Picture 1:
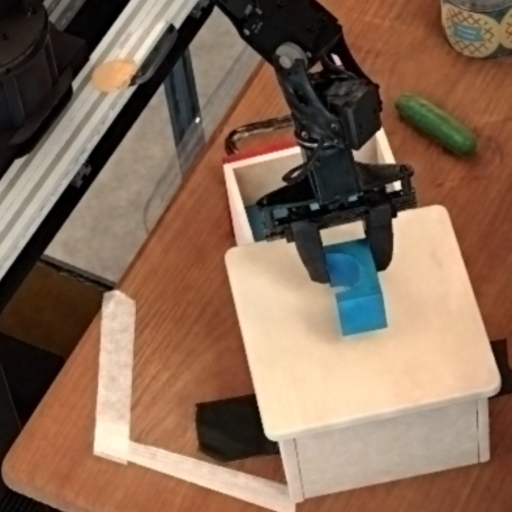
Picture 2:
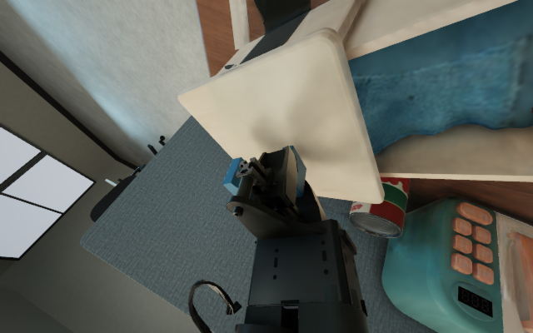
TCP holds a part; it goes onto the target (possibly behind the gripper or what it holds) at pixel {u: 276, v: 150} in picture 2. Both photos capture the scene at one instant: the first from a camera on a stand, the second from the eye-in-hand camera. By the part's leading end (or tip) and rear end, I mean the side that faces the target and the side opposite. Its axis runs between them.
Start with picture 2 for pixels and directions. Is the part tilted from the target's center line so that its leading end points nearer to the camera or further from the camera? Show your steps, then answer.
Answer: If it were straight, the part would be seen about 62° from end-on
It's seen about 51° from end-on
Its rear end leans 62 - 51 = 11° nearer to the camera, so its leading end points further from the camera
Answer: Further
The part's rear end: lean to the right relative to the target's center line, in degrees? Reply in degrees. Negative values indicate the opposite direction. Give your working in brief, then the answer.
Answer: Leading end at [268, 163]
10 mm back along its center line: [265, 172]
If it were straight, that would be at [263, 172]
The difference has a component of 2.1 px to the right
At about 1.18 px/mm, that's 2.1 / 1.18 = 1.8 mm
Its rear end leans asin(1.8 / 10) = 10° that way, so its leading end points to the left
Answer: 10
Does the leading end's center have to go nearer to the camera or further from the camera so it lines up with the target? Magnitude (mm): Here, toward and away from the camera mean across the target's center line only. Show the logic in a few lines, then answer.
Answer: Picture 2: leading end at [268, 163], target at [276, 150]
Picture 1: leading end at [357, 303], target at [358, 315]
Let g be the gap along the axis, d the offset away from picture 2's camera, and s the offset to the right in picture 2
s ≈ -0.9 mm
In picture 2 it looks 13.2 mm out along the axis: 0.85 g + 0.53 d = 13.2
In picture 1 it looks 7.7 mm out along the axis: 0.57 g - 0.53 d + 0.62 s = 7.7
Solving: g = 15.1 mm, d = 0.7 mm
Answer: Nearer, 0.7 mm
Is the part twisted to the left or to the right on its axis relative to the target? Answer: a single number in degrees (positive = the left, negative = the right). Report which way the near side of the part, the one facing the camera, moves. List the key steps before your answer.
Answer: Across its leading end, its midline runs from [241, 168] to [300, 157]
Matched to the target, that would run from [241, 169] to [300, 156]
So it's rolled about 1° to the right
Answer: -1
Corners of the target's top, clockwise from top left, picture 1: [222, 248], [446, 200], [502, 386], [266, 436]
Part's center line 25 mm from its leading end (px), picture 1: [352, 273]
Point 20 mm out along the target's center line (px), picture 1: [357, 297]
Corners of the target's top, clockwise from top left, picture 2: [174, 97], [330, 30], [384, 206], [259, 188]
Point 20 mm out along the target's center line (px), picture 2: [267, 168]
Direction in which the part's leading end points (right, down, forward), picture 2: [0.22, -0.76, 0.61]
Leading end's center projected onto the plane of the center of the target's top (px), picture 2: [275, 150]
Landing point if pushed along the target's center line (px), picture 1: [359, 316]
